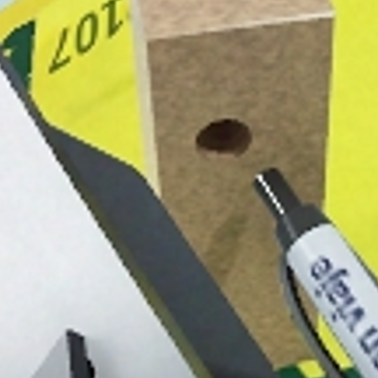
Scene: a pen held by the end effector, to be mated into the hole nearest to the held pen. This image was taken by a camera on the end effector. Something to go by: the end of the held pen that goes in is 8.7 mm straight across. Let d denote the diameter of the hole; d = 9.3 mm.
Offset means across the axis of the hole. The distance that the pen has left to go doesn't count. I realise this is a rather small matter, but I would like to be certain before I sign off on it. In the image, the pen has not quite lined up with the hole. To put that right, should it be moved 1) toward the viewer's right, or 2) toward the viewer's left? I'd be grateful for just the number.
2

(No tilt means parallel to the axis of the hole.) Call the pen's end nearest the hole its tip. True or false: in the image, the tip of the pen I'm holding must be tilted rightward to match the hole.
True

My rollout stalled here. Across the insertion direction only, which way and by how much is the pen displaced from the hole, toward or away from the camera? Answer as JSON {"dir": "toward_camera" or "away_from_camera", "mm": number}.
{"dir": "away_from_camera", "mm": 6}

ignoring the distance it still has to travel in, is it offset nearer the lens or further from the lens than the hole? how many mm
further from the lens, 6 mm

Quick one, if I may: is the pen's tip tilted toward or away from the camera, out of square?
Toward
